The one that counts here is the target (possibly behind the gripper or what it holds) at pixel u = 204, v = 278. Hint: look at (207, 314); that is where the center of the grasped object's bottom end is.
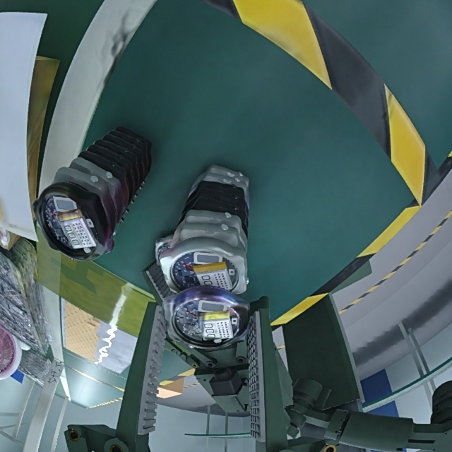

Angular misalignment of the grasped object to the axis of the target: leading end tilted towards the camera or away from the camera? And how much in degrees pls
14 degrees away
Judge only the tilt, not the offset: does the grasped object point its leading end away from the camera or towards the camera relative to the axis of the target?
Away
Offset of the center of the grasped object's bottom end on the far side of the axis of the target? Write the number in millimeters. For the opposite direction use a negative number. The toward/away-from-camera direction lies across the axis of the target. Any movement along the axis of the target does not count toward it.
19
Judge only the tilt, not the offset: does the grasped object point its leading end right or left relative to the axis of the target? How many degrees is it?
1 degree left
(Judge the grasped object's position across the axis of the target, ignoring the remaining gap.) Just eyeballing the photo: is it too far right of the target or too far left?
It's too far right.
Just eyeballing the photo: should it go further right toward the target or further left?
It should go further left.
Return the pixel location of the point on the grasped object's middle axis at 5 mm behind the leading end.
(206, 320)
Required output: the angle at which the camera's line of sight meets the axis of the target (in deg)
48
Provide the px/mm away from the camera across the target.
1.2
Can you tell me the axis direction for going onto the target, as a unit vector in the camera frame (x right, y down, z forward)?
[0.02, -0.55, 0.83]
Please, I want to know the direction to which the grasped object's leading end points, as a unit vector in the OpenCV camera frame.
[-0.02, -0.34, 0.94]
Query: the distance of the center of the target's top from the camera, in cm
12.1 cm
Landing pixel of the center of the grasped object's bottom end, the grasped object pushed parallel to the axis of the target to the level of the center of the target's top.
(208, 300)
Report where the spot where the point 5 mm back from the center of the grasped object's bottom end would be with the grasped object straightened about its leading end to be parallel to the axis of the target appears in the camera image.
(206, 321)
